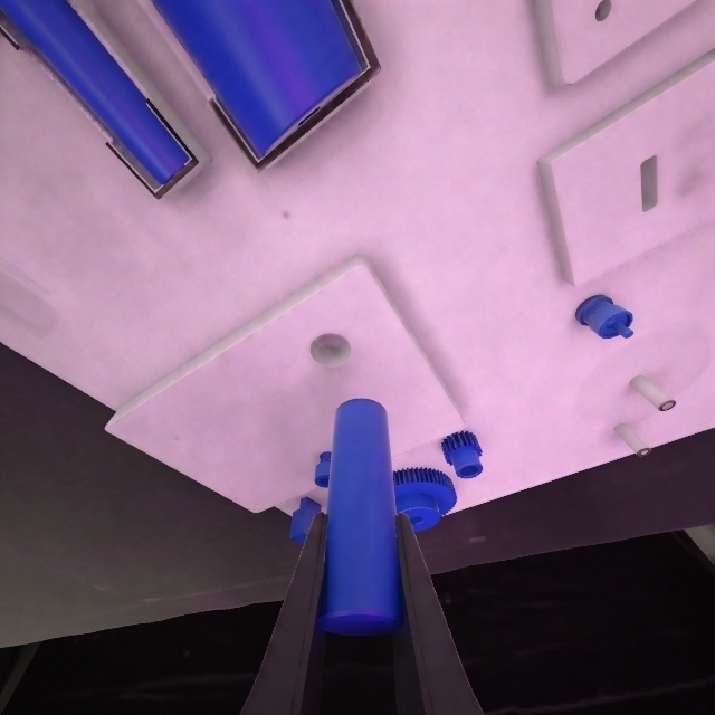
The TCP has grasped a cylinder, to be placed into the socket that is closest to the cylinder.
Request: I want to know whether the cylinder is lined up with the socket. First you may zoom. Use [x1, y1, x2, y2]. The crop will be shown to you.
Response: [30, 170, 460, 600]
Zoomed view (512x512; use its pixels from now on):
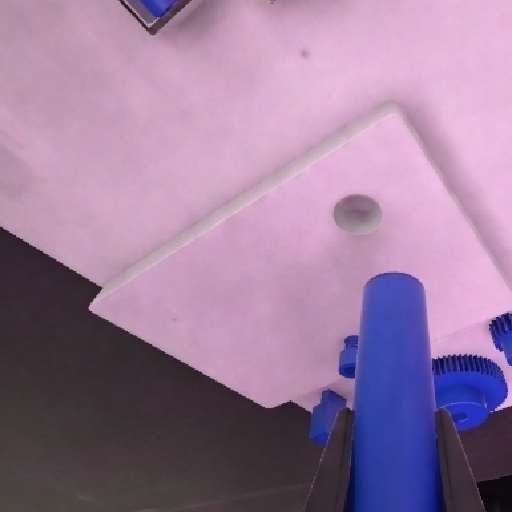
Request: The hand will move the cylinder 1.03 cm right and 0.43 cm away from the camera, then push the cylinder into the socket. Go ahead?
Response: Not yet. That move goes the wrong way. Tilt the cylinder's rear end 3.3° right, pivoting on its leading end. Shift the cylinder 1.03 cm left and 0.43 cm away from the camera. Then push it straight in.
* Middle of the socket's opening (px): (357, 215)
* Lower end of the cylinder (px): (393, 292)
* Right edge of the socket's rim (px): (382, 215)
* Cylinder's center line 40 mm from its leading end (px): (393, 473)
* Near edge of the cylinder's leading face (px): (394, 270)
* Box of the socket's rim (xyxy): [333, 195, 381, 234]
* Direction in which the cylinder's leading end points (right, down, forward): [0.01, -0.61, 0.79]
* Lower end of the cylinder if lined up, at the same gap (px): (354, 304)
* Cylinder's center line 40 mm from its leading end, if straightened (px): (407, 471)
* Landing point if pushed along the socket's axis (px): (387, 205)
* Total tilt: 3.5°
